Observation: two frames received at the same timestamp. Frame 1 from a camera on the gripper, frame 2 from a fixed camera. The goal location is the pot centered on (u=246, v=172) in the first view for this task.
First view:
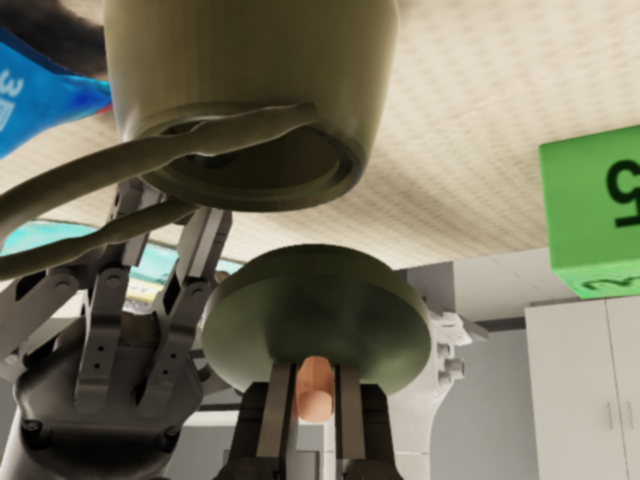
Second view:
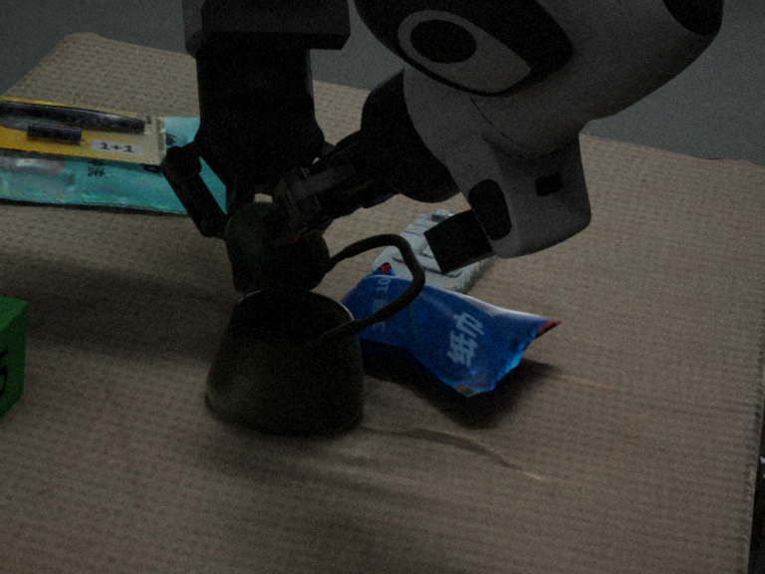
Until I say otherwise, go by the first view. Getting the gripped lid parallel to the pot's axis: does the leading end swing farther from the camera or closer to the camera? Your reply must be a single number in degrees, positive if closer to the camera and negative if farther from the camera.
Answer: 26.4
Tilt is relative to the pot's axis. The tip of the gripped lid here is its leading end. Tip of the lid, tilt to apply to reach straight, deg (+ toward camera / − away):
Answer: 26.4°
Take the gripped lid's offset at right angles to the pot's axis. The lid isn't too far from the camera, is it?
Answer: Yes, it is.
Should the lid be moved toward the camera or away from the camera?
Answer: toward the camera
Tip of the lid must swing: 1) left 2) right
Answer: 1
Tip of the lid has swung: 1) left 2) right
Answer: 2
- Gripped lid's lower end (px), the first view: (317, 309)
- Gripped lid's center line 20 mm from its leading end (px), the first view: (315, 365)
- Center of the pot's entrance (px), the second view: (294, 314)
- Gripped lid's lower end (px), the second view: (269, 259)
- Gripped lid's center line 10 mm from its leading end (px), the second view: (276, 248)
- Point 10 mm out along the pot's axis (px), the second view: (295, 300)
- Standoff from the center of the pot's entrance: 43.2 mm
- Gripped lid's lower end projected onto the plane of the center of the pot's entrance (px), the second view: (262, 322)
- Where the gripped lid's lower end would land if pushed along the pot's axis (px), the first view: (319, 178)
